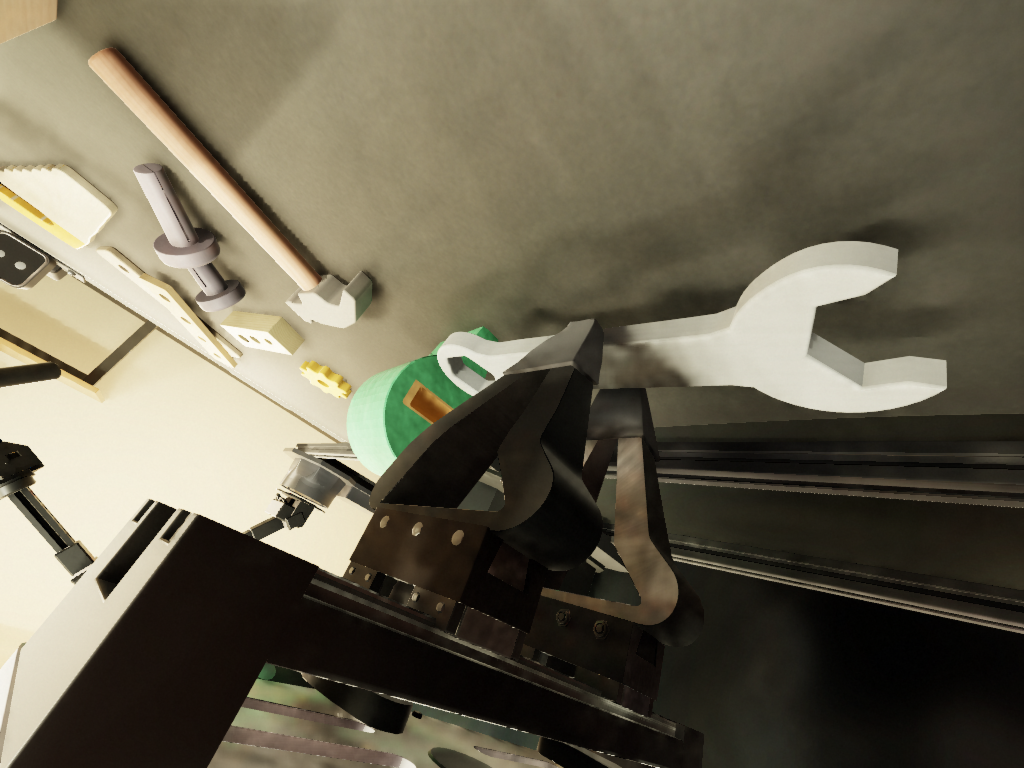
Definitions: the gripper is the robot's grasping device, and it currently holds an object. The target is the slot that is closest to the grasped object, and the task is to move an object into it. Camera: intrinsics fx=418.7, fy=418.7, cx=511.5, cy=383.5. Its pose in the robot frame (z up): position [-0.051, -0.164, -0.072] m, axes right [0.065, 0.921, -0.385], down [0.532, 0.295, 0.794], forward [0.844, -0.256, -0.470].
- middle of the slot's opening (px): (444,417)
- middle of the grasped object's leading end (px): (453,371)
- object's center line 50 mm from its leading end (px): (527,365)
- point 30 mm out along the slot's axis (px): (478,413)
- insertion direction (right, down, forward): [-0.65, 0.13, 0.75]
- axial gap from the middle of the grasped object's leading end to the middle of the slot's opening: 2.2 cm
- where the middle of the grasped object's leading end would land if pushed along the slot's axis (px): (429,378)
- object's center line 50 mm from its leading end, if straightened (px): (523,352)

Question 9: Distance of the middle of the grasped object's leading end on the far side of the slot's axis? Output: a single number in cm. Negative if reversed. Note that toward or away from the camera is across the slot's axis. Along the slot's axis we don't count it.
-0.4

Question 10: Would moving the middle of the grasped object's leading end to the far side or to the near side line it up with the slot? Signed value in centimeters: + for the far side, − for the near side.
0.4

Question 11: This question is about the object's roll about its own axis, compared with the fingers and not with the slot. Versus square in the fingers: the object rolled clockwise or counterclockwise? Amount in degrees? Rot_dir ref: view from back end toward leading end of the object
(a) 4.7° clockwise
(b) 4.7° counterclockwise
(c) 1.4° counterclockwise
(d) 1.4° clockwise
a

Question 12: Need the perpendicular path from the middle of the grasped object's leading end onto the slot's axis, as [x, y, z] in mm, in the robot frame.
[14.1, 12.3, 12.4]

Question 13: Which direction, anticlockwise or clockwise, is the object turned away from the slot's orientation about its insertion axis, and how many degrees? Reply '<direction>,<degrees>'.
clockwise,4.8

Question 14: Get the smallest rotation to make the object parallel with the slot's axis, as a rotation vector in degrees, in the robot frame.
[-2, -2, 5]

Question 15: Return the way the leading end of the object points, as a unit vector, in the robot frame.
[0.58, -0.81, -0.06]

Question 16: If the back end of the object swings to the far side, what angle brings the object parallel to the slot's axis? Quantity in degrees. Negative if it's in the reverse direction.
-1.5
